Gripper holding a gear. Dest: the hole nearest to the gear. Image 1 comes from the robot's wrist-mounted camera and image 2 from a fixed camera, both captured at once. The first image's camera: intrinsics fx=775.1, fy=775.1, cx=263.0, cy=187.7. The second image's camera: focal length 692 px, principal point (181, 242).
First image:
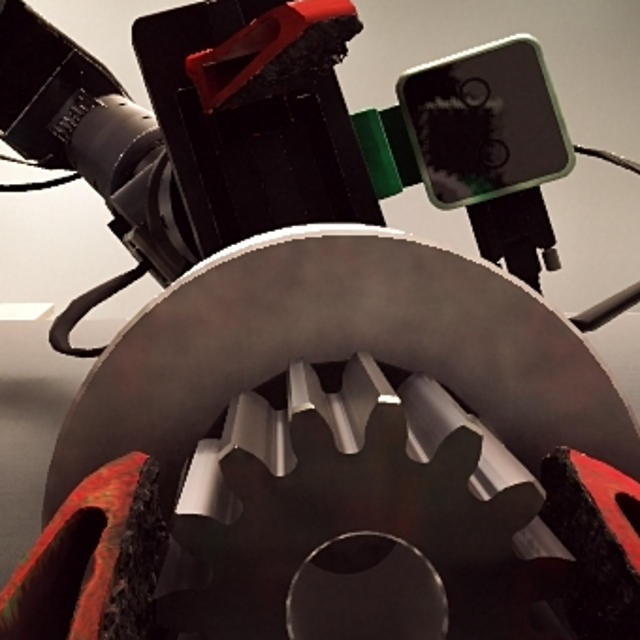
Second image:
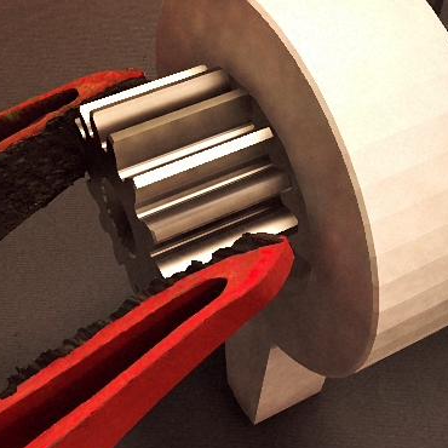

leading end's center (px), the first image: (344, 513)
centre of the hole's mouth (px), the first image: (350, 540)
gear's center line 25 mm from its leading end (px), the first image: (366, 612)
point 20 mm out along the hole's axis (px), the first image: (368, 623)
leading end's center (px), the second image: (238, 171)
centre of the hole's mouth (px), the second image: (244, 186)
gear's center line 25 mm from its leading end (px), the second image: (120, 217)
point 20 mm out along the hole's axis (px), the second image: (152, 224)
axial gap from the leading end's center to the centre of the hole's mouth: 1 mm
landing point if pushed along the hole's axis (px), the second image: (242, 170)
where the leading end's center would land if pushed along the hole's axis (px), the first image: (343, 511)
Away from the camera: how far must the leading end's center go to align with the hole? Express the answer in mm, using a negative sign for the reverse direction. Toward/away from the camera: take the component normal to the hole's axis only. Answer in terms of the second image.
2
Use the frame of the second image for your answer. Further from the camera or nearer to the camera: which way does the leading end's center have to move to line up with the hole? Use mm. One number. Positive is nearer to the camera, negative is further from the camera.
-2
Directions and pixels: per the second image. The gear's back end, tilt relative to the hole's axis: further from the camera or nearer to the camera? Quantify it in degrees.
nearer, 0.6 degrees
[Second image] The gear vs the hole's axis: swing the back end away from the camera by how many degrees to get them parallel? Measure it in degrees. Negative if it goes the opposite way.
0.6
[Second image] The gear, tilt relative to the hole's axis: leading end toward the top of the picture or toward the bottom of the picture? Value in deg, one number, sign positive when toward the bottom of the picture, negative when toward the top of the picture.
0.5
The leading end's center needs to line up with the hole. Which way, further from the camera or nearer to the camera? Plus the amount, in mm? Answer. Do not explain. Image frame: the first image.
further, 4 mm
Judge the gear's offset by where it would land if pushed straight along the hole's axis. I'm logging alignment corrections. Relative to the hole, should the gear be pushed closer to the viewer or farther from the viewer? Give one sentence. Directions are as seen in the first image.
It should be pushed farther from the viewer.
